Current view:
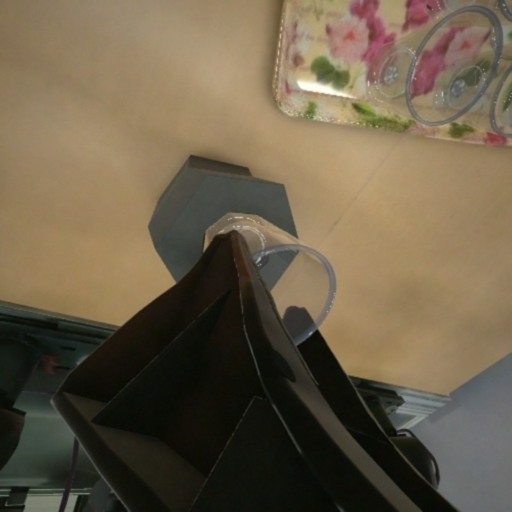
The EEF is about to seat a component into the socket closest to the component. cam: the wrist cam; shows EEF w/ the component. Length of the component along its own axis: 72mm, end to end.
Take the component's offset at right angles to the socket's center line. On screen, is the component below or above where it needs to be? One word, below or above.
above
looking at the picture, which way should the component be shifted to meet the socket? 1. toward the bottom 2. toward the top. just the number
1
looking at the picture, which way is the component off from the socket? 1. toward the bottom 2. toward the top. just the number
2
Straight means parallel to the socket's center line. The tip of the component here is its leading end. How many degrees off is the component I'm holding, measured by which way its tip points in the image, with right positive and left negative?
7°
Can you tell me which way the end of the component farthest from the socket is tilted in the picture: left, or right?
Left
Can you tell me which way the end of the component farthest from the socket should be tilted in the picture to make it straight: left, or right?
Right
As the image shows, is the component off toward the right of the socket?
No
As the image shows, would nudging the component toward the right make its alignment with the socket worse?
No
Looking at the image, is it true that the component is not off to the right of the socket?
Yes
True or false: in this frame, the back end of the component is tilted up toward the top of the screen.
False
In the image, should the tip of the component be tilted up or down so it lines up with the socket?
down
